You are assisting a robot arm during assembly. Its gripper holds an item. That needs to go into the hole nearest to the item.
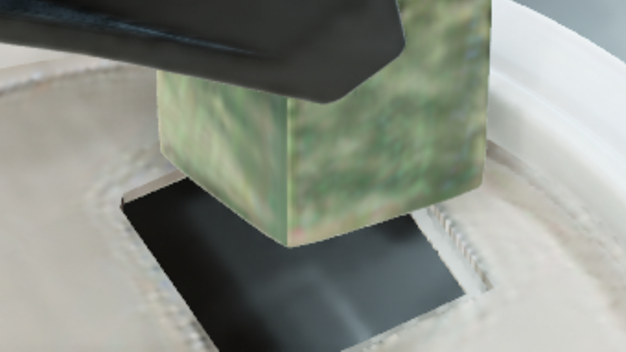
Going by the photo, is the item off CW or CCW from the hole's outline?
It's off 4° CCW.
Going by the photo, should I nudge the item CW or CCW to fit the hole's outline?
Nudge it 4° CW.
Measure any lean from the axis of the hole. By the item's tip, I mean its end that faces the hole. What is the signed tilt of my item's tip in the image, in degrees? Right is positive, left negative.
-2°
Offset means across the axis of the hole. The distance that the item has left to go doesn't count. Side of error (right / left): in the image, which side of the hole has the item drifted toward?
Right
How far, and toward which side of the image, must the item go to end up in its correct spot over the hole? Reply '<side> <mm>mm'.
left 2.4mm
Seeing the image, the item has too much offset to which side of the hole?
The right
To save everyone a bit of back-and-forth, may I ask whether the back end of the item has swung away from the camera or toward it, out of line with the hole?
Away
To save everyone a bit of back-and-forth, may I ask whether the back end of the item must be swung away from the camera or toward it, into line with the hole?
Toward
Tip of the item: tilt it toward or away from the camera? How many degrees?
Away, 22°
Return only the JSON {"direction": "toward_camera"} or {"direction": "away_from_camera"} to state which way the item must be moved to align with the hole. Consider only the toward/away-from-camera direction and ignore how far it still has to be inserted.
{"direction": "toward_camera"}
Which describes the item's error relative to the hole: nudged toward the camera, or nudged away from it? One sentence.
It's nudged away from the camera.
